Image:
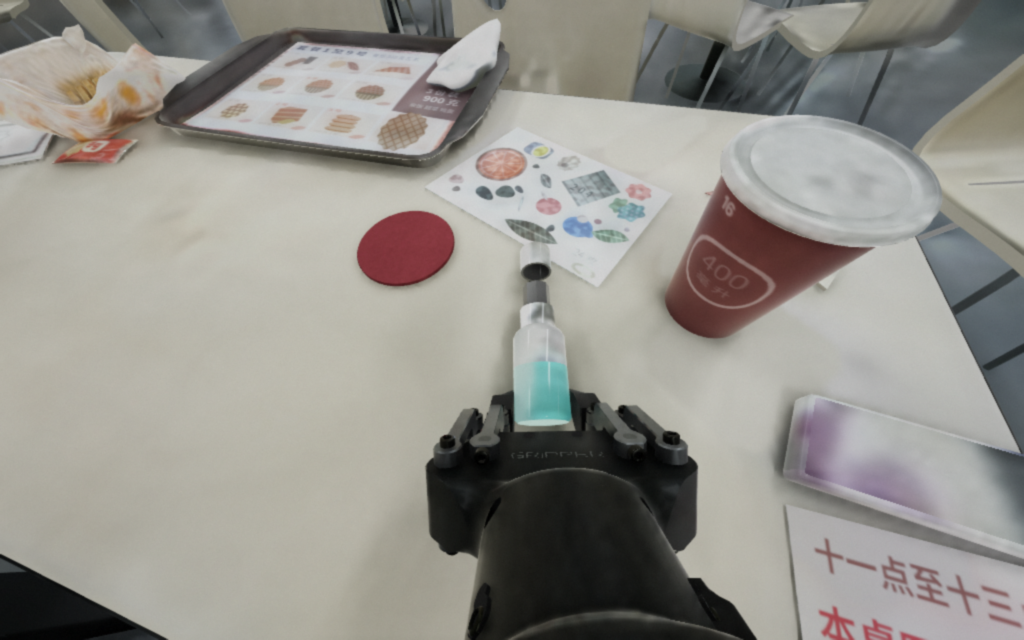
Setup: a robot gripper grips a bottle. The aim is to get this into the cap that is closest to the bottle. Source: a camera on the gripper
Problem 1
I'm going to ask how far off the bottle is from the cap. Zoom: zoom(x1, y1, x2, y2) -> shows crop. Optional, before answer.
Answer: zoom(460, 220, 600, 360)
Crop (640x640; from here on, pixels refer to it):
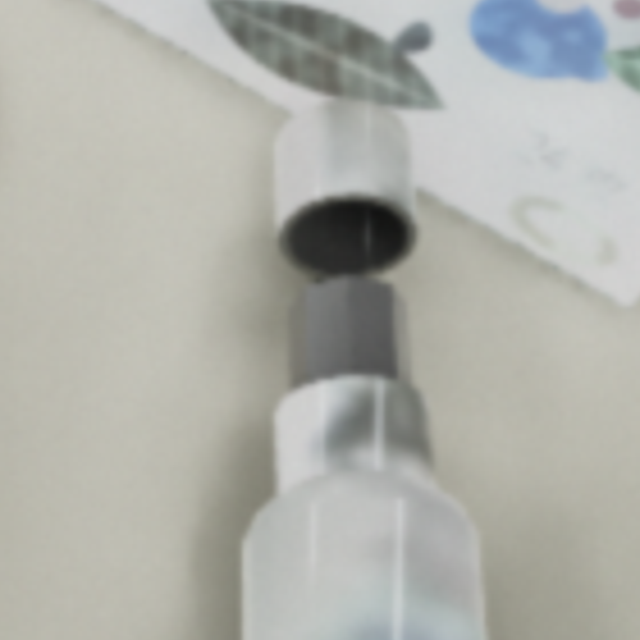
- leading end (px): [347, 306]
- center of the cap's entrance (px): [347, 238]
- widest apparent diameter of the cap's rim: 120 px
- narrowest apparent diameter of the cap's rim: 74 px
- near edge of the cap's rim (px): [345, 200]
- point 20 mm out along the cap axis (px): [353, 331]
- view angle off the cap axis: 52.2°
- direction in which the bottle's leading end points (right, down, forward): [-0.01, -0.91, 0.42]
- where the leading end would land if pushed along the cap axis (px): [342, 215]
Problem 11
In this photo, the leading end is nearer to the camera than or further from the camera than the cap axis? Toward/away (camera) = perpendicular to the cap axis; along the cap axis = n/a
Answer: nearer
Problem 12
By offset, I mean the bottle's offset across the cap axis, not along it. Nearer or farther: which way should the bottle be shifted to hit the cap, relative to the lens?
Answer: Farther
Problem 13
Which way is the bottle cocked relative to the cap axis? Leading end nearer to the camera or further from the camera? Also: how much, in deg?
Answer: nearer, 4.7°
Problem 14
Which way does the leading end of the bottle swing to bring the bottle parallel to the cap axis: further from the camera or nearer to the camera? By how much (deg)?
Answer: further, 4.7°
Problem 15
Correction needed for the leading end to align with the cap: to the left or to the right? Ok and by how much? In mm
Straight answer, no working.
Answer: right, 1 mm
